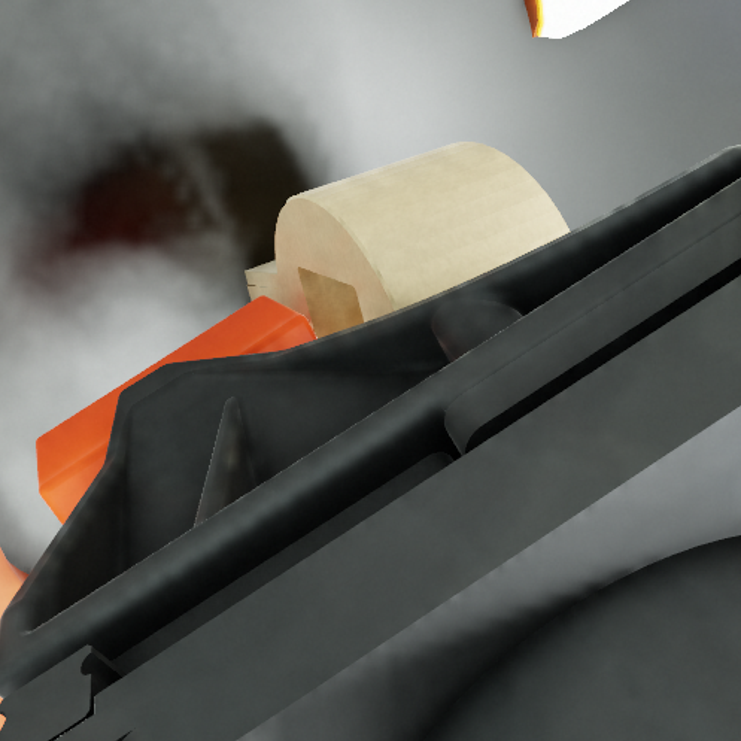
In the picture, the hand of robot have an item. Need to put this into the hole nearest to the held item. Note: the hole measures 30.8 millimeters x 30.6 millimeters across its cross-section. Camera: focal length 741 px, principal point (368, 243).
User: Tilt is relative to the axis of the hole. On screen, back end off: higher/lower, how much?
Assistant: Lower, 11°

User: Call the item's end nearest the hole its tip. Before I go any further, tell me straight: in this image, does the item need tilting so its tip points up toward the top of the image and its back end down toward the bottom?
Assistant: No

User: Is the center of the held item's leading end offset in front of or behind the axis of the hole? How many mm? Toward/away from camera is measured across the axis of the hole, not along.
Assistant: behind, 8.8 mm

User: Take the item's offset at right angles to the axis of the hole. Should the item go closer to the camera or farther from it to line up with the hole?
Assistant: Closer

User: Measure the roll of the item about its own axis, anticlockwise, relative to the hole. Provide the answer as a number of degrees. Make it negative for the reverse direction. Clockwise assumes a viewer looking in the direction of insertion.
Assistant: 2

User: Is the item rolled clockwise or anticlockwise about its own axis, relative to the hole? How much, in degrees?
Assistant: anticlockwise, 2°

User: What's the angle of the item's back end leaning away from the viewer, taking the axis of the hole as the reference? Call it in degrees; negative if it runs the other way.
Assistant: 6

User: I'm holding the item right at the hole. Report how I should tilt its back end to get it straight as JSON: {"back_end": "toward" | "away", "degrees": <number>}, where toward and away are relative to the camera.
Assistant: {"back_end": "toward", "degrees": 6}

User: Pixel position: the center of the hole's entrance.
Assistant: (340, 338)

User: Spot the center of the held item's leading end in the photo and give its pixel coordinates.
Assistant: (312, 354)

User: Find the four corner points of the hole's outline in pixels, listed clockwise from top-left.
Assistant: (296, 266), (354, 286), (389, 420), (328, 381)

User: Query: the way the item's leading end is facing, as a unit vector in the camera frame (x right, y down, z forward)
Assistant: [0.79, -0.51, 0.33]

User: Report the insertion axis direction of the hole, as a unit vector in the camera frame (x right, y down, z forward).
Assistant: [0.85, -0.32, 0.41]

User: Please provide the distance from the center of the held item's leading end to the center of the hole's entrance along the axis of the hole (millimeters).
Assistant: 4.7 mm

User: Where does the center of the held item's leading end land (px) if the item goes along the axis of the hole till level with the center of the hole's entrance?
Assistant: (329, 346)

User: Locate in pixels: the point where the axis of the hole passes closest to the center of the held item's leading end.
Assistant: (321, 346)
